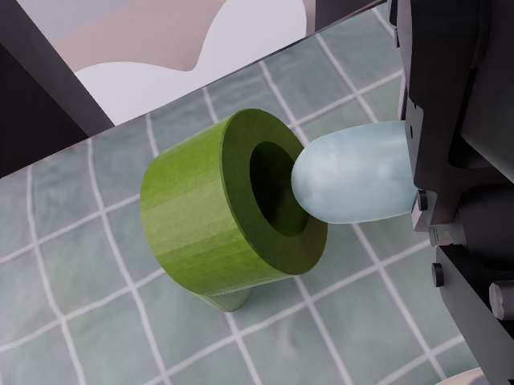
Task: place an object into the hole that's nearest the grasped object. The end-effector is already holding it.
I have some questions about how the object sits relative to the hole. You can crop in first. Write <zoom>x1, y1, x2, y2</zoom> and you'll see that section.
<zoom>220, 80, 450, 310</zoom>
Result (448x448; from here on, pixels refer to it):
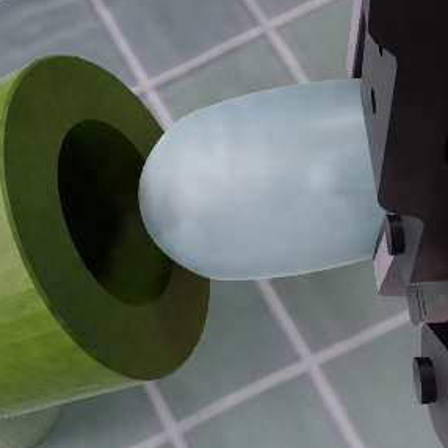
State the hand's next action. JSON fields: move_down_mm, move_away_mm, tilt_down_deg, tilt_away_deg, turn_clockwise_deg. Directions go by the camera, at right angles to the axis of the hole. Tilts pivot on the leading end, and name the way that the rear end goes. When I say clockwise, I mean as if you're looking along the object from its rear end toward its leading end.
{"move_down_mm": -1.0, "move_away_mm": -2.0, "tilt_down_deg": -10, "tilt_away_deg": -9, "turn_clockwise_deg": 0}
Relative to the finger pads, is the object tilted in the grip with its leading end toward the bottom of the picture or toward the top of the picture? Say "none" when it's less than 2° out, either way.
none
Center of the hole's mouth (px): (118, 211)
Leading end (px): (144, 207)
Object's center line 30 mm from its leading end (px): (309, 176)
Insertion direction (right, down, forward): [-0.77, 0.30, 0.57]
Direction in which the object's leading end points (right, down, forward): [-0.89, 0.16, 0.43]
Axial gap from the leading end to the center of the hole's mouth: 4.1 mm
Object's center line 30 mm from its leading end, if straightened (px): (293, 150)
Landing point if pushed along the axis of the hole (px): (126, 214)
